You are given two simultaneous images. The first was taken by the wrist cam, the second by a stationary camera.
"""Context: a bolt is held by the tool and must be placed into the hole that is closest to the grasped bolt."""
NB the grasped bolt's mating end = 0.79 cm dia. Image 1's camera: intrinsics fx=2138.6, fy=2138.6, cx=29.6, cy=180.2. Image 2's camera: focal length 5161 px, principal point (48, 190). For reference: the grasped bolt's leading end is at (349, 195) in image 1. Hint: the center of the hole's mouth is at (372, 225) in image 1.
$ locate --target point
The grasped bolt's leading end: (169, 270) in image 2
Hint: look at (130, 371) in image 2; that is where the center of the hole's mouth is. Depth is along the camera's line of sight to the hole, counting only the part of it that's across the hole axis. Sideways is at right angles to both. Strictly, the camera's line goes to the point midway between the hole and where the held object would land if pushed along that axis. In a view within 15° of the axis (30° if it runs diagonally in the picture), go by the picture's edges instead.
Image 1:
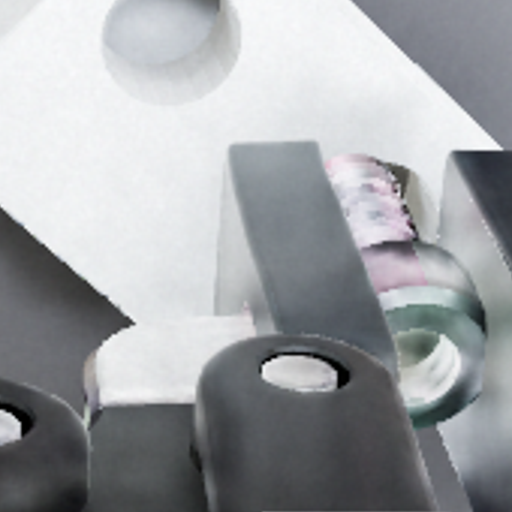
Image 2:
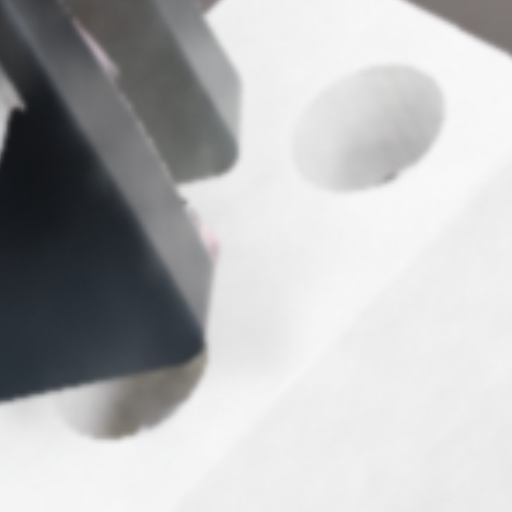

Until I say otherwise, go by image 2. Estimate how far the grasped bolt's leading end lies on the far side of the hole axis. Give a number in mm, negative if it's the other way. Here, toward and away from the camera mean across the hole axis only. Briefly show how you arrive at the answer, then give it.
Image 2: leading end at (169, 270), hole at (130, 371)
Image 1: leading end at (349, 195), hole at (372, 225)
Let g be the gap along the axis, d the offset away from image 2's camera, and s the offset to the right in image 2
s ≈ 6.0 mm
In image 2 it looks 4.3 mm out along the axis: 0.71 g + 0.7 d - 0.01 s = 4.3
In image 1 it looks -0.4 mm across the axis (right is positive): -1.0 d + 0.04 s = -0.4
Solving: g = 5.5 mm, d = 0.6 mm
Final answer: 0.6
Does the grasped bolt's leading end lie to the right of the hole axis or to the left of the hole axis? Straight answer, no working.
Right
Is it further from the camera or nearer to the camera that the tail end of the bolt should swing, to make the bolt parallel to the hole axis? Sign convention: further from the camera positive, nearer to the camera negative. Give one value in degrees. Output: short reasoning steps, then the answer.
Leading end at (169, 270)
10 mm back along its center line: (91, 183)
If it were straight, that would be at (111, 179)
The difference has a component of 8.7 px further from the camera
At about 10.21 px/mm, that's 8.7 / 10.21 = 0.9 mm
Its tail end leans asin(0.9 / 10) = 5° that way, so its leading end points nearer to the camera
Final answer: -5
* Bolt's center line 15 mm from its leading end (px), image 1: (387, 300)
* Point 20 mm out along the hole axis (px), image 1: (432, 329)
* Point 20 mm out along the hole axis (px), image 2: (11, 191)
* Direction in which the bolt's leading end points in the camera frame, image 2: [0.54, 0.59, 0.61]
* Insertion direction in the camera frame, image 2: [0.40, 0.62, 0.68]
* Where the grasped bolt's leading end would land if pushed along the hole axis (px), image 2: (200, 318)
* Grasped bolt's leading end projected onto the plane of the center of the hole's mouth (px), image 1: (335, 170)
